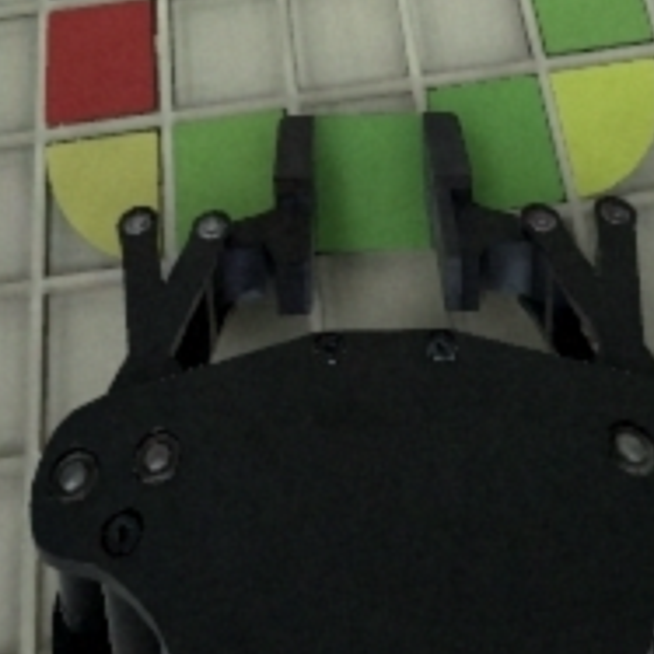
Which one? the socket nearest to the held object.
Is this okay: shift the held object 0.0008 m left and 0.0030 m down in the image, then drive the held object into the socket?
No. That move goes the wrong way. Tilt the held object's back end 3 degrees up in the image, pivoting on its leading end. Twist it 7 degrees counterclockwise, as seen from its back end. Move the held object 0.0008 m left and 0.0030 m up in the image. Then push it straight in.
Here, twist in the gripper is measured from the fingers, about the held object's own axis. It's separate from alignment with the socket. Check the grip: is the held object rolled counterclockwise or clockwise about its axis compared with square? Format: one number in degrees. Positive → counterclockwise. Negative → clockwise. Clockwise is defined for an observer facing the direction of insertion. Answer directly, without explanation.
0
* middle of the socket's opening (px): [364, 162]
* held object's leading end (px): [369, 178]
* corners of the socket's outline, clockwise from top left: [298, 106], [413, 90], [435, 222], [313, 240]
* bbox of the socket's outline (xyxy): [298, 90, 435, 240]
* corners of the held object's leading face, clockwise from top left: [309, 114], [424, 113], [432, 245], [311, 247]
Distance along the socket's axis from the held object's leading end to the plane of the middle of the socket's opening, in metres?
Unclear from nearly end-on: probably 0.0000 to 0.0100 m. A look from the side would help.
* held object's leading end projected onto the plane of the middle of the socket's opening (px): [369, 177]
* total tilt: 3 degrees
